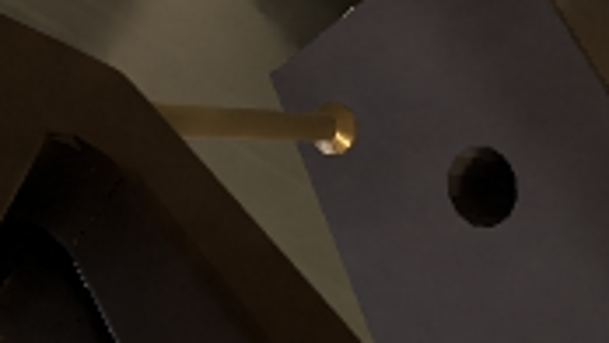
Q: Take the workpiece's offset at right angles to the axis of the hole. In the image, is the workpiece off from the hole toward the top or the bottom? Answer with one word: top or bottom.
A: top
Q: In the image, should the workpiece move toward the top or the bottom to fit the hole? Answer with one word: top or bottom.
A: bottom
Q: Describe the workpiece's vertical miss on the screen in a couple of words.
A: Too far up
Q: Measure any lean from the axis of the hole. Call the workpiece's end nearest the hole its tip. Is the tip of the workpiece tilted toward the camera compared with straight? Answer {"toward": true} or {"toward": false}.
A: {"toward": false}
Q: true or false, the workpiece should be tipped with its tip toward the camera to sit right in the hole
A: true
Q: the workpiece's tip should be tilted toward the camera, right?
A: yes
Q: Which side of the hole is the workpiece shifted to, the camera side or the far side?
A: The far side, 9.8 mm.
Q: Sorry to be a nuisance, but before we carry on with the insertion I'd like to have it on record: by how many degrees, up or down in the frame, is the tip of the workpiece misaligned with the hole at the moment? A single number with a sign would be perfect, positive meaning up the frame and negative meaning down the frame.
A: +3°
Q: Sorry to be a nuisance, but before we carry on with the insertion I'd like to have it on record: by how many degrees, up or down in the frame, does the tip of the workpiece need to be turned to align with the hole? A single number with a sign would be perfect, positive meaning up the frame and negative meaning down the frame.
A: -3°
